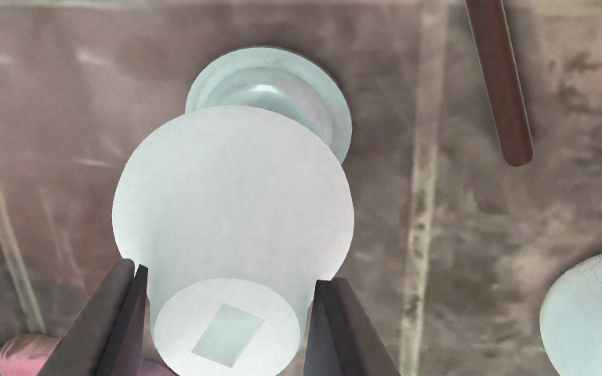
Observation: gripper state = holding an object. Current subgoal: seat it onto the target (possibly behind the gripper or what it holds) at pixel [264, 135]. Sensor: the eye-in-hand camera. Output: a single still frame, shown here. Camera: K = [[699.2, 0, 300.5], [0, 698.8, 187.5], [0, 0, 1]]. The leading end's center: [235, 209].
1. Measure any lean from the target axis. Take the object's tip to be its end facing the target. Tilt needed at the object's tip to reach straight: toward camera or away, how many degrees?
Toward, 7°

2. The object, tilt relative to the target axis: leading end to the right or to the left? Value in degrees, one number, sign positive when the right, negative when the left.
-8

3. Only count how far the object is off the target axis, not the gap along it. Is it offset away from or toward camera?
Away

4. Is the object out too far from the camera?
Yes

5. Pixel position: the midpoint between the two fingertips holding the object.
[229, 319]

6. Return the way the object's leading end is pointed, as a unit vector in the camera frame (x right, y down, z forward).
[-0.05, -0.50, 0.87]

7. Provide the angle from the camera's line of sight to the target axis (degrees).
31

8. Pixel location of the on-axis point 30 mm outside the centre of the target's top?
[244, 192]

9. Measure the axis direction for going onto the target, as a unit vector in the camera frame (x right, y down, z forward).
[0.13, -0.55, 0.82]

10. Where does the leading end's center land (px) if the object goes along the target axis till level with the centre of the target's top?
[261, 137]
